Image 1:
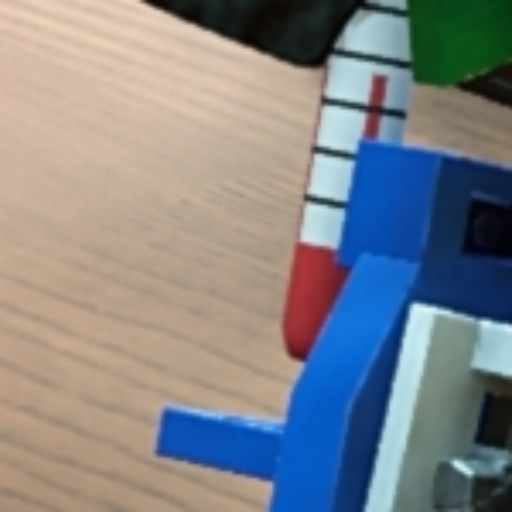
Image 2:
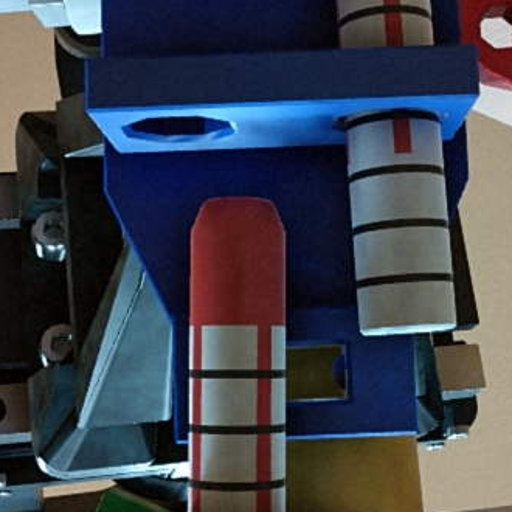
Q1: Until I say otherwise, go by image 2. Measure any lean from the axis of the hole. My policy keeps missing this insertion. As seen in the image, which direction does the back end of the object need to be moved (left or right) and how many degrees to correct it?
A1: Right, 3 degrees
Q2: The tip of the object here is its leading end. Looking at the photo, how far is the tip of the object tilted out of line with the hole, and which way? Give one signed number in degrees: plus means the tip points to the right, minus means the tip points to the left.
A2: 3°
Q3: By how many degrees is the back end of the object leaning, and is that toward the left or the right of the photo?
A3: 3°, toward the left.
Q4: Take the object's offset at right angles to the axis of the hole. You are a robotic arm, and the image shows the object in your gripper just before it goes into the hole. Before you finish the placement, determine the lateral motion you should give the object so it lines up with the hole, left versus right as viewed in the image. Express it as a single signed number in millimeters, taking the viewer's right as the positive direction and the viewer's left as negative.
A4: -5.3 mm
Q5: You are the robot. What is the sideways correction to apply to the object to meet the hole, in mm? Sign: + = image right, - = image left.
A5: -5.3 mm
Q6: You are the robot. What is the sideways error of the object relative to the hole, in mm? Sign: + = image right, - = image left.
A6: +5.3 mm
